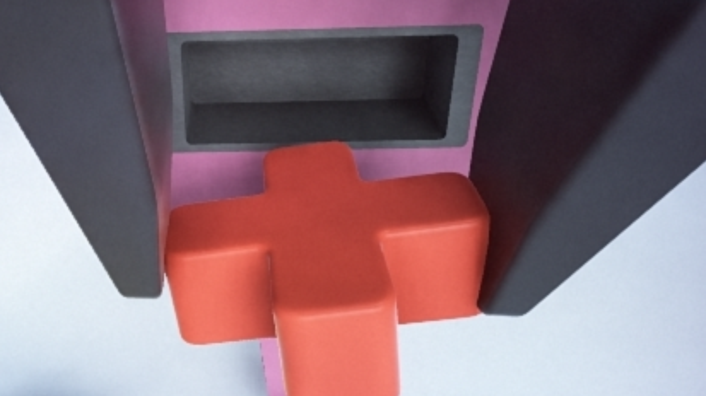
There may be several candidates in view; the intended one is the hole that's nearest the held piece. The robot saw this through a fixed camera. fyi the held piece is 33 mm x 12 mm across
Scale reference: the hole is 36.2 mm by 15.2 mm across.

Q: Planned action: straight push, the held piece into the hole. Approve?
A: No. Roll the held piece 7.3° clockwise, as seen from its back end. Move the held piece 3 mm right and 8 mm closer to the camera. Then slide it straight in.

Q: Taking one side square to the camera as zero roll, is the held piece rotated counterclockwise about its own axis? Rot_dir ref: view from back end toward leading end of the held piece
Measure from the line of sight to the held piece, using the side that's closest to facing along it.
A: no

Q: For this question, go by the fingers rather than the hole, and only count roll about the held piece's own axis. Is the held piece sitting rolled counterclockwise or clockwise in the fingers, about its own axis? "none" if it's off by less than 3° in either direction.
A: counterclockwise

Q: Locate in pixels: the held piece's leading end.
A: (309, 184)

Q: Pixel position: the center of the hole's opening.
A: (316, 92)

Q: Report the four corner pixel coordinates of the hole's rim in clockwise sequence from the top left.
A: (180, 41), (459, 34), (445, 139), (186, 144)

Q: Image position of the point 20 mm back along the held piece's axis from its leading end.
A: (326, 277)

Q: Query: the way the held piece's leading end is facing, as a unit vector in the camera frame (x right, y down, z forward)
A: [0.04, -0.47, 0.88]

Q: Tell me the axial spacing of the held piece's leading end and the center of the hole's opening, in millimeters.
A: 11

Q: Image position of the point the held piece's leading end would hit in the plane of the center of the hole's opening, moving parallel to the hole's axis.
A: (302, 146)
